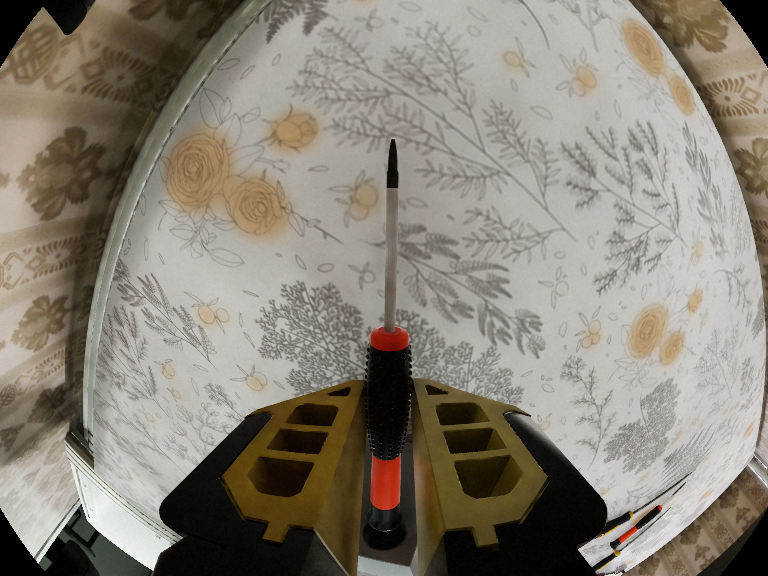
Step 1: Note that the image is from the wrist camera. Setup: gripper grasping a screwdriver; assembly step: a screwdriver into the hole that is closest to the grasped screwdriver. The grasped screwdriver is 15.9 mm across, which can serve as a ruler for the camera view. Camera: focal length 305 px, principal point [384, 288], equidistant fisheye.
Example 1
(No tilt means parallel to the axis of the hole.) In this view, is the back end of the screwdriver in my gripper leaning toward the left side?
No
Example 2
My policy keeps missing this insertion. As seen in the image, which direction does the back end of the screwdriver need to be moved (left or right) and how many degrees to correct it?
Left, 10 degrees
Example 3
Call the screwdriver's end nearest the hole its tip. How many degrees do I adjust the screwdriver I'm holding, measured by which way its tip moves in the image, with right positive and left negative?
10°
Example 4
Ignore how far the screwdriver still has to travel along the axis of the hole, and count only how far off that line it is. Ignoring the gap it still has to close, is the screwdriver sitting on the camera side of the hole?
No
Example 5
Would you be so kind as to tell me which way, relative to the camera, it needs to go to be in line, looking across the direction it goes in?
Toward the camera
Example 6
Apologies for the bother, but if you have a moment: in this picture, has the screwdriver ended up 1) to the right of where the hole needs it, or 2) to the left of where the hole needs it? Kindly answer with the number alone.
1
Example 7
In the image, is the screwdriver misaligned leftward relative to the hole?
No
